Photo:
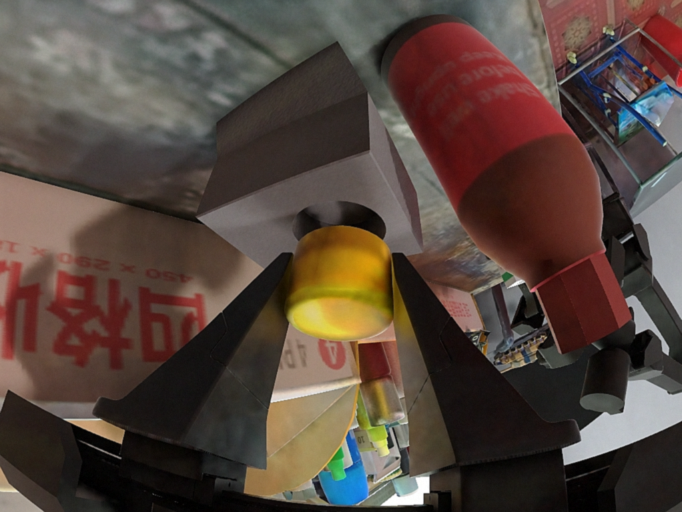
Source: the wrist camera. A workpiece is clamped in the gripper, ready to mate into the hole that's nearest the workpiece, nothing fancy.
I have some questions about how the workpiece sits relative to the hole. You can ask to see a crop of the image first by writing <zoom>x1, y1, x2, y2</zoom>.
<zoom>230, 190, 420, 380</zoom>
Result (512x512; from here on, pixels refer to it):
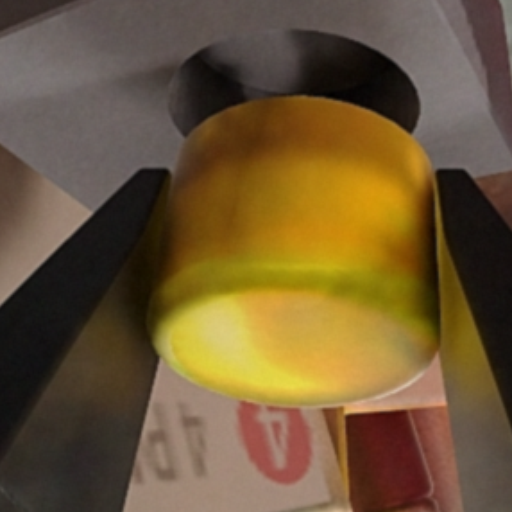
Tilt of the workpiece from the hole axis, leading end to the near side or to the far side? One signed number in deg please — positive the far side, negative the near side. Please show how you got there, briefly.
If it were straight, the workpiece would be seen about 59° from end-on
It's seen about 51° from end-on
Its tail end leans 59 - 51 = 8° to the near side, so its leading end points to the far side
Answer: 8
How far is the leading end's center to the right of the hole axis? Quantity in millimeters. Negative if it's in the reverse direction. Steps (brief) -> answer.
Leading end at (304, 175), hole at (293, 111)
Gap along the axis ≈ 10.2 mm
Pushed straight in, it lands at (306, 111)
Its miss has a component of 13.7 px right
Scale that way ≈ 7.25 px/mm
Offset = 13.7 / 7.25 = 1.9 mm
Answer: 1.9
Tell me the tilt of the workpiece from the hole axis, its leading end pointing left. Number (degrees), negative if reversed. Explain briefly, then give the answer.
Leading end at (304, 175)
20 mm back along its center line: (295, 307)
If it were straight, that would be at (298, 317)
The difference has a component of 3.7 px left
At about 8.37 px/mm, that's 3.7 / 8.37 = 0.4 mm
Its tail end leans asin(0.4 / 20) = 1° that way, so its leading end points right
Answer: -1
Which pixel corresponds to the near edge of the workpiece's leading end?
(309, 87)
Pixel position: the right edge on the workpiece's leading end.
(428, 183)
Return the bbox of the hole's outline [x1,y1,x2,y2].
[167, 28, 420, 177]
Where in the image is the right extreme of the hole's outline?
(419, 118)
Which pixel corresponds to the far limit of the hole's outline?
(290, 177)
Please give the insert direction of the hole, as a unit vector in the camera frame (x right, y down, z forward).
[0.04, -0.86, 0.51]
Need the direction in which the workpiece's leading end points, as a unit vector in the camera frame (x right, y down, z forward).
[0.06, -0.78, 0.62]
